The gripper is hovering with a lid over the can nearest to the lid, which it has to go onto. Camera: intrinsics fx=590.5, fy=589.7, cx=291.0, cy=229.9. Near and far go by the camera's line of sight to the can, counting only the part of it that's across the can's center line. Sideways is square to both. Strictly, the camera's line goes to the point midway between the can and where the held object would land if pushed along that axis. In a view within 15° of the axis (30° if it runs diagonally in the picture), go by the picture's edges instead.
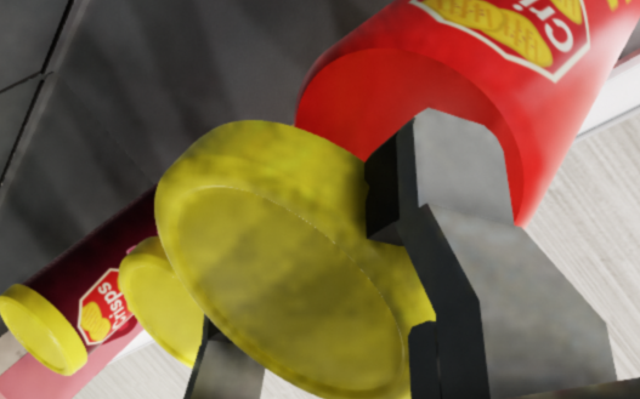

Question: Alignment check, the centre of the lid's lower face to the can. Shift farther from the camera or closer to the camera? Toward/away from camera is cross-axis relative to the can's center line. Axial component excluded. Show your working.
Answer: Leading end at x=310, y=260, can at x=398, y=167
Gap along the axis ≈ 34.5 mm
Pushed straight on, it lands at x=380, y=181
Its miss has a component of 21.8 px farther from the camera
Scale that way ≈ 2.99 px/mm
Offset = 21.8 / 2.99 = 7.3 mm
Answer: closer

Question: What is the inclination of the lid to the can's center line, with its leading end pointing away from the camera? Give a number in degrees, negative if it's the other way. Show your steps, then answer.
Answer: If it were straight, the lid would be seen about 53° from end-on
It's seen about 57° from end-on
Its rear end leans 57 - 53 = 4° farther from the camera, so its leading end points closer to the camera
Answer: -4
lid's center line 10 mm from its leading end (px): x=285, y=290
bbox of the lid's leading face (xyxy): [186, 119, 466, 374]
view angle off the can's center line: 41 deg
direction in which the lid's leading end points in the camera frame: [0.56, -0.61, 0.55]
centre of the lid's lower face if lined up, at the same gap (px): x=327, y=247
